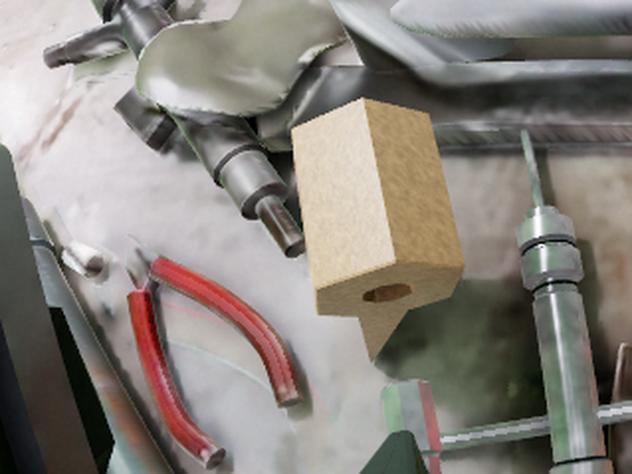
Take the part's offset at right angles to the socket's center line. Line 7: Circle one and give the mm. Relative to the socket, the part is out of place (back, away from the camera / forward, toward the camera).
Forward, toward the camera, 3.8 mm

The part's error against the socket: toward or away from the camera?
Toward

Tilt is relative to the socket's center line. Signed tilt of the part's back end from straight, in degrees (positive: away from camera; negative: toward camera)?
-4°

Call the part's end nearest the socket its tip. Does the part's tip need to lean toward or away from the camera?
It needs to lean toward the camera.
